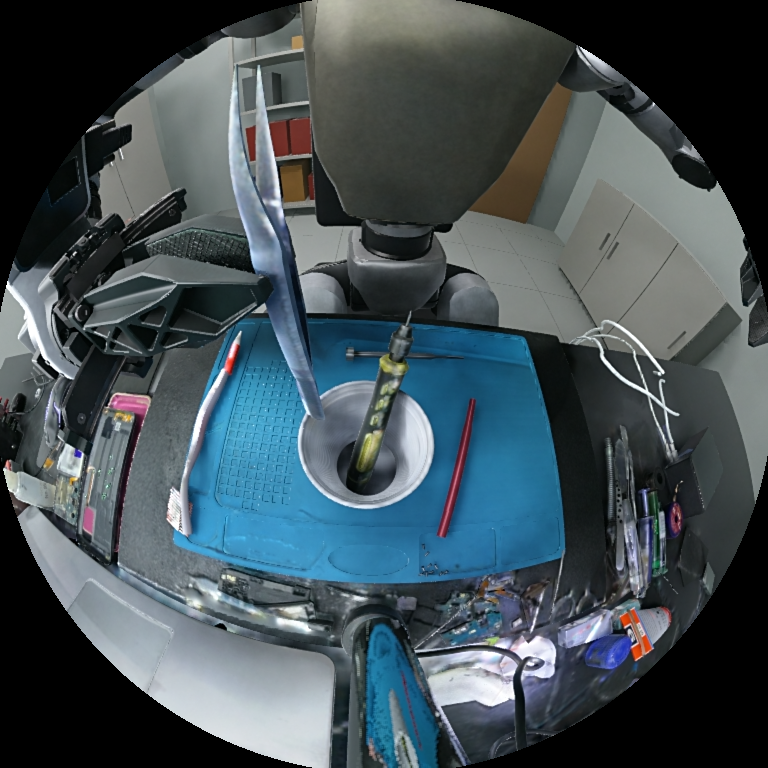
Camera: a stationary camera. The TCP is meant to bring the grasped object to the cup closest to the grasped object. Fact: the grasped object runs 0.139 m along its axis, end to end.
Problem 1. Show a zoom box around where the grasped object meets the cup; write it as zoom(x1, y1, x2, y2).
zoom(190, 330, 520, 660)
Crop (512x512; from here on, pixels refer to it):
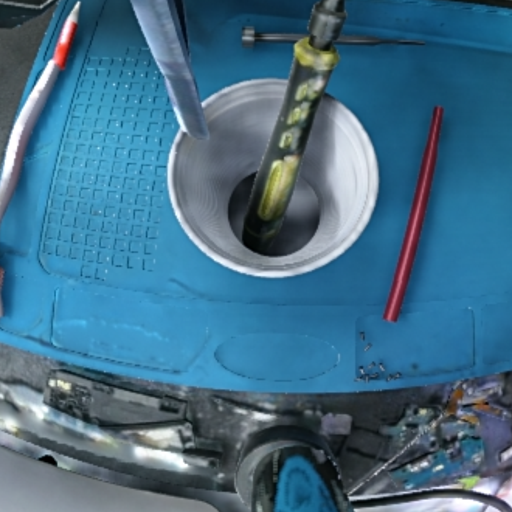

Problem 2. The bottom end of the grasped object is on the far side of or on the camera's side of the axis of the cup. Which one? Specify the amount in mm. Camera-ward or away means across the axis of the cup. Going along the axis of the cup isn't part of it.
15.6 mm to the far side

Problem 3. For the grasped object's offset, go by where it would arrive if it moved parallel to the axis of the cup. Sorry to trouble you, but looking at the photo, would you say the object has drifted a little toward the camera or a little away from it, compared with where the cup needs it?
away

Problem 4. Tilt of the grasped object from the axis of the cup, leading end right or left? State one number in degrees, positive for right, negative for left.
-1

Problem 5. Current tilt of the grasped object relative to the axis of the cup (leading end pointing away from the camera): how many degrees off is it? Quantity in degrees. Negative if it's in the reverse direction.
1

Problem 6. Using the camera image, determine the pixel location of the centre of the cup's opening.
(273, 168)

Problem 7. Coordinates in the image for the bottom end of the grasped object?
(198, 137)

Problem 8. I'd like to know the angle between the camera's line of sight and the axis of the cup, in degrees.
19

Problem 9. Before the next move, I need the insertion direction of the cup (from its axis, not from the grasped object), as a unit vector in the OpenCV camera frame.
[-0.07, 0.50, 0.86]

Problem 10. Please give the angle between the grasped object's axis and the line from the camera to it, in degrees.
24

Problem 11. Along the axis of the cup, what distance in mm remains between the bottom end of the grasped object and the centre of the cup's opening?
1.6 mm

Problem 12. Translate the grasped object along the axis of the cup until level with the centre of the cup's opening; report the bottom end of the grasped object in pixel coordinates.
(199, 139)
